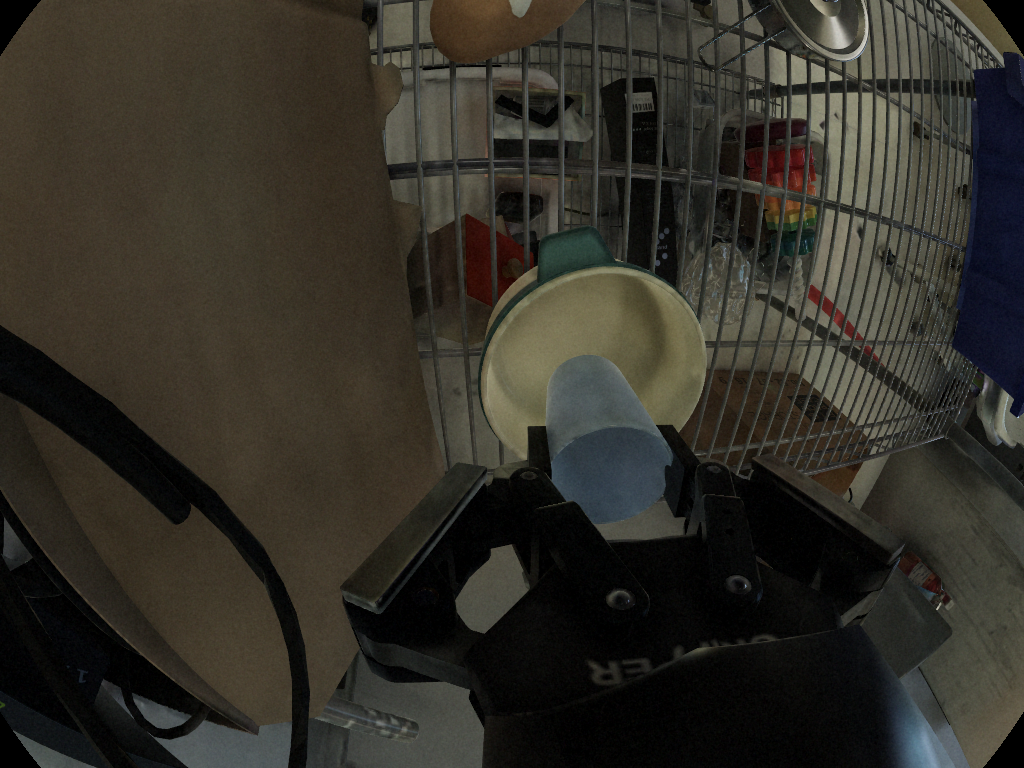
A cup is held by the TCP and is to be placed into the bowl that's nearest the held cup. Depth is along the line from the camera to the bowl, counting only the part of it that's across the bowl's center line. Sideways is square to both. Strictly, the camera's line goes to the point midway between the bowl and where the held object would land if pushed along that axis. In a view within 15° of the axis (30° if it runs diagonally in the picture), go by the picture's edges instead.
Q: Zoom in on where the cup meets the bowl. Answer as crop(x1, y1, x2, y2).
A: crop(290, 160, 720, 590)
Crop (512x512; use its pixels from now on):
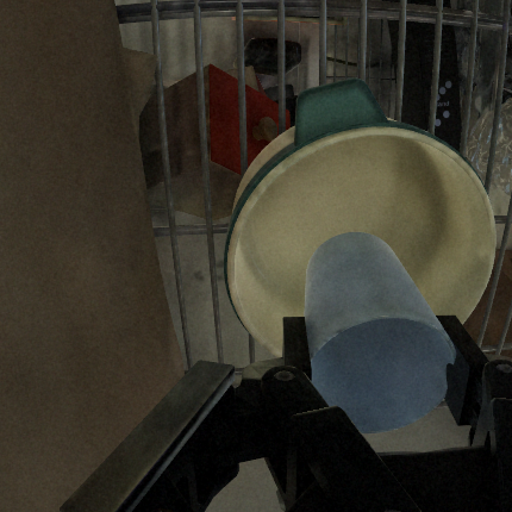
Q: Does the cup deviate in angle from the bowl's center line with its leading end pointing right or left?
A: Right
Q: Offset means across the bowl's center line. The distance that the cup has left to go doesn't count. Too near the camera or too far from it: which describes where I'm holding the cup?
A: Too near the camera.
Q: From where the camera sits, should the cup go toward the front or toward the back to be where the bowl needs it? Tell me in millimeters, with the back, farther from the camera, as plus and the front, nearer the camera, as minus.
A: +9.4 mm
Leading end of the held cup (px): (351, 272)
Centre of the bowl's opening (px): (371, 270)
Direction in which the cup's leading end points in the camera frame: [0.01, -0.49, 0.87]
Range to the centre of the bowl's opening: 22.0 cm
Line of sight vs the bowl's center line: 34°
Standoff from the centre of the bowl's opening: 8.8 mm
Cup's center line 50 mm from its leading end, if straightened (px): (386, 346)
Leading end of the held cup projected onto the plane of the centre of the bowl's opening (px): (347, 262)
